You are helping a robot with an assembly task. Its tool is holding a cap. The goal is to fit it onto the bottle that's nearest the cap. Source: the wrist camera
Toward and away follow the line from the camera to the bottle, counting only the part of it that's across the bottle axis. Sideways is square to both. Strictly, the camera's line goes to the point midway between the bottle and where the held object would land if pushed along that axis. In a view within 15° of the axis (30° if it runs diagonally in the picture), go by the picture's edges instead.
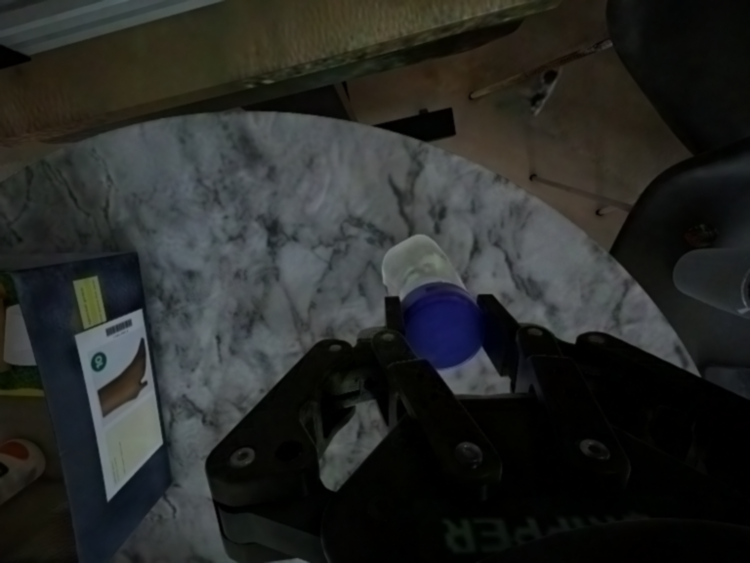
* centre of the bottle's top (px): (432, 309)
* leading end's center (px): (436, 318)
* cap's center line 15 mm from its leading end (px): (441, 333)
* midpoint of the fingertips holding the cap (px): (436, 312)
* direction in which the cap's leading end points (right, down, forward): [-0.01, -0.37, 0.93]
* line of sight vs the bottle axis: 17°
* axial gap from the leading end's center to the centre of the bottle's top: 34.6 mm
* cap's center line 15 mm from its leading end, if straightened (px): (439, 328)
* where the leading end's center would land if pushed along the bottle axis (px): (429, 300)

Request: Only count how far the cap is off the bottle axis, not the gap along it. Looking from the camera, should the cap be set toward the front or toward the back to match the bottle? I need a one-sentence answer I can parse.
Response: It should be set toward the back.

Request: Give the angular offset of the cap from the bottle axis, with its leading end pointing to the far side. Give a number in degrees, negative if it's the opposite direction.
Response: -11
